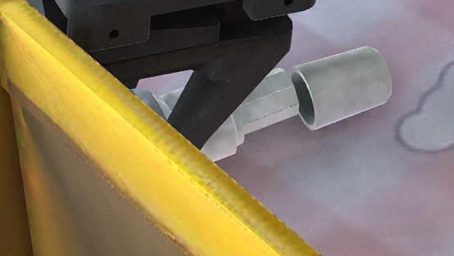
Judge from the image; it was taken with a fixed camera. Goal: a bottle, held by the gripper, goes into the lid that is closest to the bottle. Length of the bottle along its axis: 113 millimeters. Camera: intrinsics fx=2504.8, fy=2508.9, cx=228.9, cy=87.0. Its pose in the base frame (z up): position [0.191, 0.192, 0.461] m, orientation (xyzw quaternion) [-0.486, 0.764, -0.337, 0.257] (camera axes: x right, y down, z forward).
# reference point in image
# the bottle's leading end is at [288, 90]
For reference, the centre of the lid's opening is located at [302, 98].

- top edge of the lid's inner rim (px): [294, 71]
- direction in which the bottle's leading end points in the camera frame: [0.91, -0.33, 0.26]
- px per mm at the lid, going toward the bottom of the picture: 3.6
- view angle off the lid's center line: 73°
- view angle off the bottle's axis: 73°
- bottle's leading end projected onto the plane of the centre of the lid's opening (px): [297, 87]
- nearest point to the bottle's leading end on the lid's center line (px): [293, 101]
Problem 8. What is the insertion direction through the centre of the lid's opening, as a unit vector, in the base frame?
[0.00, -1.00, 0.00]
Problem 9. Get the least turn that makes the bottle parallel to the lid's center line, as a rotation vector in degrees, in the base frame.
[2, 0, -1]
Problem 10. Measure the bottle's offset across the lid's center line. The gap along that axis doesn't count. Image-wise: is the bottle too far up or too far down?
Too far up
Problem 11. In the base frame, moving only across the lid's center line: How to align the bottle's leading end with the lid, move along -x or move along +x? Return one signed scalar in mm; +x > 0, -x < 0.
-3.2
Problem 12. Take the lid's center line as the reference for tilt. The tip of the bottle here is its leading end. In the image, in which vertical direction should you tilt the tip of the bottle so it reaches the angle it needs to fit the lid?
Down
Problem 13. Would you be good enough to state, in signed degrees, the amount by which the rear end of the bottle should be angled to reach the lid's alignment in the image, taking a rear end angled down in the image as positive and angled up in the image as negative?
-2°
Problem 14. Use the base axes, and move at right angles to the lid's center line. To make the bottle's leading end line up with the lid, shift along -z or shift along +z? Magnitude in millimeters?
-z, 1.5 mm
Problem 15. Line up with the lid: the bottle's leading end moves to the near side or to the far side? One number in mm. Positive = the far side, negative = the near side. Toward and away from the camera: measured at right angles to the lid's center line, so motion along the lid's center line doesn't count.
-1.3
